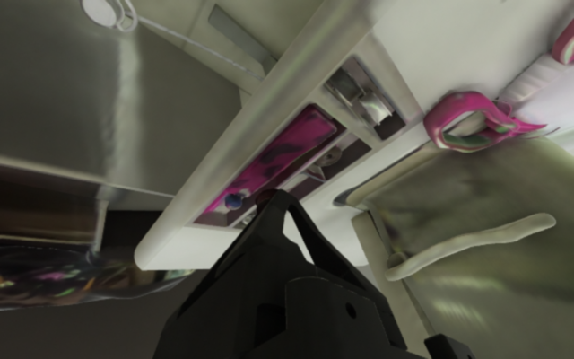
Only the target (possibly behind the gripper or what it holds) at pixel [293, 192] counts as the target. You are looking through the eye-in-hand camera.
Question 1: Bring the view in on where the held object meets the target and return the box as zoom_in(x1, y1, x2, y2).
zoom_in(130, 30, 350, 250)
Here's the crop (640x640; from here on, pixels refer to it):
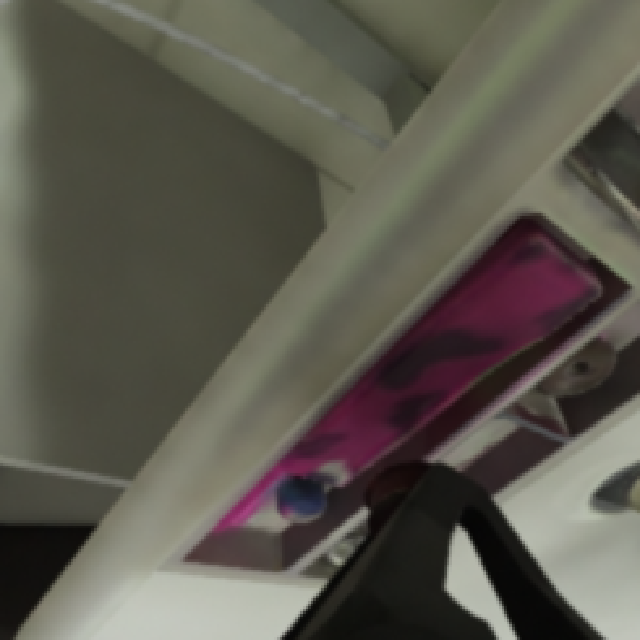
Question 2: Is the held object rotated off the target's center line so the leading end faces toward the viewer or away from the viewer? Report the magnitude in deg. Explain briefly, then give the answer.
Leading end at (408, 492)
10 mm back along its center line: (415, 524)
If it were straight, that would be at (415, 529)
The difference has a component of 4.3 px toward the viewer
At about 2.03 px/mm, that's 4.3 / 2.03 = 2.1 mm
Its tail end leans asin(2.1 / 10) = 12° that way, so its leading end points away from the viewer
Answer: away, 12°
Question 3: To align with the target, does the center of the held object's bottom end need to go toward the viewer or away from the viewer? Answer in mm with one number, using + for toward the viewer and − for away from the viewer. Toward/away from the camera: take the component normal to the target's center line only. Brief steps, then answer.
Leading end at (408, 492), target at (477, 472)
Gap along the axis ≈ 15.5 mm
Pushed straight in, it lands at (397, 439)
Its miss has a component of 50.5 px toward the viewer
Scale that way ≈ 2.01 px/mm
Offset = 50.5 / 2.01 = 25.1 mm
Answer: -25.1
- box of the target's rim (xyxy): [390, 414, 566, 517]
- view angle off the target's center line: 60°
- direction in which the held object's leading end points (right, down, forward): [-0.21, -0.66, 0.72]
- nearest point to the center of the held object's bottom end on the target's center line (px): (490, 519)
